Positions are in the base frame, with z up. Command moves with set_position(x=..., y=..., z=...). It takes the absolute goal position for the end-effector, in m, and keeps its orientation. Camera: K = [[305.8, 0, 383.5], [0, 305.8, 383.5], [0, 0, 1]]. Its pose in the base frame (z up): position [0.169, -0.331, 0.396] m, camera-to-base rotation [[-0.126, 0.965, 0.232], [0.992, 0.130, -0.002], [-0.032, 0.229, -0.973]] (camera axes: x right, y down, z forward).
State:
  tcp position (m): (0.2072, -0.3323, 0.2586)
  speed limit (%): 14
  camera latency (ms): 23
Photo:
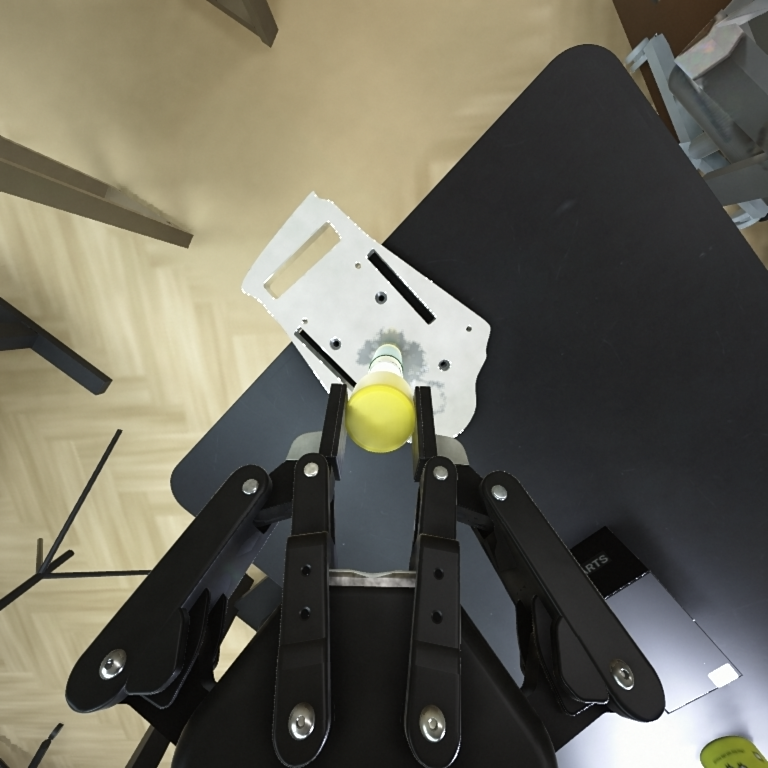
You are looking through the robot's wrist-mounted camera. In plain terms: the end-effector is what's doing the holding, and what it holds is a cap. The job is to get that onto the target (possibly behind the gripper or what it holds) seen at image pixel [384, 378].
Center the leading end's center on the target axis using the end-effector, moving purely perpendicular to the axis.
set_position(x=0.2122, y=-0.3326, z=0.2586)
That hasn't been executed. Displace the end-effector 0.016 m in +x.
set_position(x=0.2232, y=-0.3323, z=0.2586)
